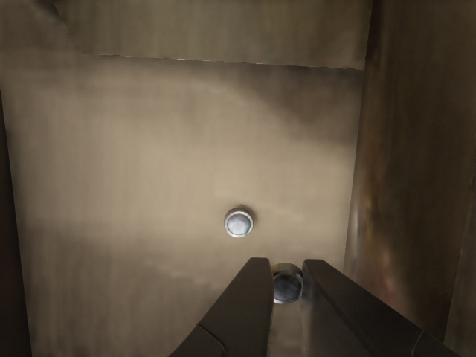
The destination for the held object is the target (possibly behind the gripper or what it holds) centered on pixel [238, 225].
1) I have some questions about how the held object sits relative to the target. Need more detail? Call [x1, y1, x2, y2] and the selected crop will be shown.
[210, 110, 400, 300]
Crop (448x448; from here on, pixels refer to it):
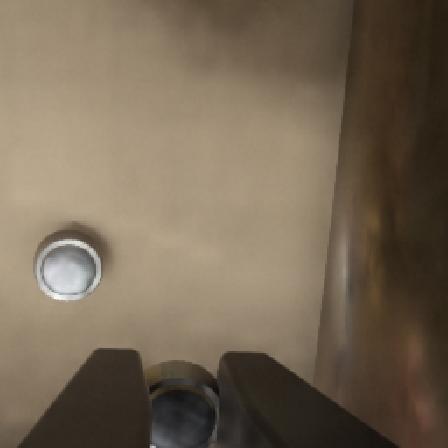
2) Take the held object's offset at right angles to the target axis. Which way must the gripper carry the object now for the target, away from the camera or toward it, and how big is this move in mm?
Away from the camera, 4.0 mm.
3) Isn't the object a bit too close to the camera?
Yes
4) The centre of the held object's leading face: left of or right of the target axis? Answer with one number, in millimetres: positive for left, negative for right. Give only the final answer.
-9.5
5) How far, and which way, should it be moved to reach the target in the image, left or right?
9.5 mm left
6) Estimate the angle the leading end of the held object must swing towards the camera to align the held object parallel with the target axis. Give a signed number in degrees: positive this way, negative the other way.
0
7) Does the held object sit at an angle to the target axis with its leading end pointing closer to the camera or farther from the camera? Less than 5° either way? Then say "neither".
neither
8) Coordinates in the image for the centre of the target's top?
[68, 272]
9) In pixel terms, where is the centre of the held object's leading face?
[174, 401]
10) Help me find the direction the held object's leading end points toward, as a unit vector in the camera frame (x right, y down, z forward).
[-0.01, -0.33, 0.94]
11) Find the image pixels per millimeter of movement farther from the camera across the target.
7.4
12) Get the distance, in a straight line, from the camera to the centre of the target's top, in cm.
14.9 cm
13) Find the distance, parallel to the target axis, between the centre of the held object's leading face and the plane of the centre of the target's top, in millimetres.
40.0 mm
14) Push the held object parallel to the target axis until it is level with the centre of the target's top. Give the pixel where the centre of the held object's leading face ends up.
[141, 233]
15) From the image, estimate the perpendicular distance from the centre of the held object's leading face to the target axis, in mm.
10.3
